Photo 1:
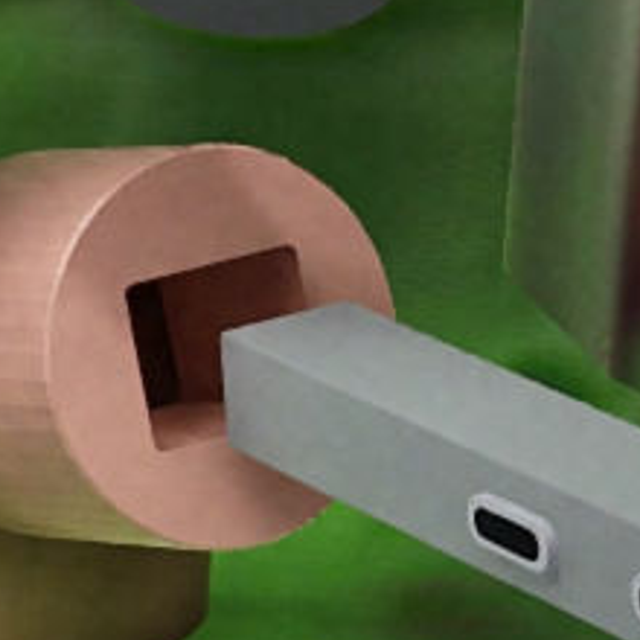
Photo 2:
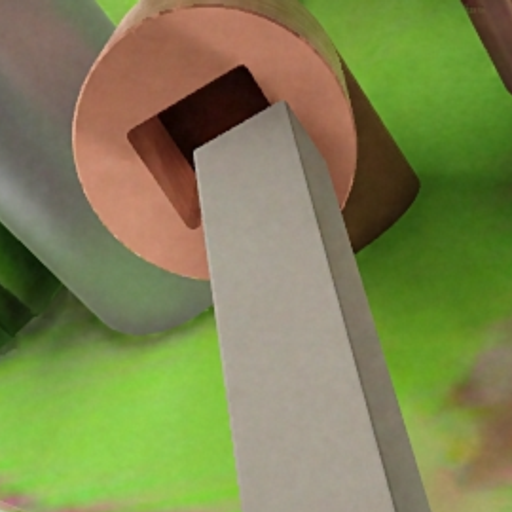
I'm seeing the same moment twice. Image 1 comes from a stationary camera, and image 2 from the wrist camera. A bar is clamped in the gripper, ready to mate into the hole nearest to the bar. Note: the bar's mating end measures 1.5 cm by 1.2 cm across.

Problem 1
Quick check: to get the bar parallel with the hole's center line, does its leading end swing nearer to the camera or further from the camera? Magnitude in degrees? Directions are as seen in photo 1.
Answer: further, 2°

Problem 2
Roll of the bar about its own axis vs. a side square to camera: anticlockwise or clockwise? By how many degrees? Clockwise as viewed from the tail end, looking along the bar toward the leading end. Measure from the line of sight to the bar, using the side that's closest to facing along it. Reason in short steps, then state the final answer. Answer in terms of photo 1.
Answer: Across its leading end, its midline runs from (283, 314) to (291, 430)
Square to the camera, that would run from (313, 316) to (261, 428)
So it's rolled about 34° anticlockwise
Answer: anticlockwise, 34°

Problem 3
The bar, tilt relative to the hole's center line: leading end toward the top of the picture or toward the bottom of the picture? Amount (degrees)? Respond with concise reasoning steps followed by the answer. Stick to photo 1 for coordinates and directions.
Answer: Leading end at (287, 372)
50 mm back along its center line: (575, 505)
If it were straight, that would be at (569, 381)
The difference has a component of 124.1 px toward the bottom of the picture
At about 11.12 px/mm, that's 124.1 / 11.12 = 11.2 mm
Its tail end leans asin(11.2 / 50) = 13° that way, so its leading end points toward the top of the picture
Answer: up, 13°

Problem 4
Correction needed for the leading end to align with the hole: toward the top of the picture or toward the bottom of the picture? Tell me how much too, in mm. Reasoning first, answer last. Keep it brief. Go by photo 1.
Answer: Leading end at (287, 372), hole at (225, 347)
Gap along the axis ≈ 2.2 mm
Pushed straight in, it lands at (275, 372)
Its miss has a component of 23.1 px toward the bottom of the picture
Scale that way ≈ 10.28 px/mm
Offset = 23.1 / 10.28 = 2.2 mm
Answer: up, 2.2 mm

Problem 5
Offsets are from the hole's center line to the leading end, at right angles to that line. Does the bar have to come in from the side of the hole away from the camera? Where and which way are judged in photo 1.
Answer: Yes

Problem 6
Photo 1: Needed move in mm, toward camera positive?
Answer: 5.7 mm
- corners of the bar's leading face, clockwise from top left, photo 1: (216, 330), (348, 297), (356, 413), (225, 448)
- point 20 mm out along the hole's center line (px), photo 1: (331, 350)
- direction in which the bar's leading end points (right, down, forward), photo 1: [-0.47, -0.23, 0.85]
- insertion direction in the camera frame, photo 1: [-0.46, -0.01, 0.89]
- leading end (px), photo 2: (260, 156)
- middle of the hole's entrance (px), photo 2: (216, 149)
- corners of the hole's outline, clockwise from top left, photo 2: (123, 133), (244, 62), (307, 164), (190, 232)
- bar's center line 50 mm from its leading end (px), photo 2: (303, 351)
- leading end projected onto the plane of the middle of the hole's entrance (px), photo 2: (260, 153)

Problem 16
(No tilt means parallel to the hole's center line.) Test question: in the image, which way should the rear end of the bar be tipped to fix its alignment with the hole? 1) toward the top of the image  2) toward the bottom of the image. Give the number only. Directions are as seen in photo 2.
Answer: 1

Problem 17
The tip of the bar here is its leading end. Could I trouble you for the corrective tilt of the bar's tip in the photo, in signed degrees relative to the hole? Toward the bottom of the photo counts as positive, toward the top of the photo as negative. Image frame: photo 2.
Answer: +12°
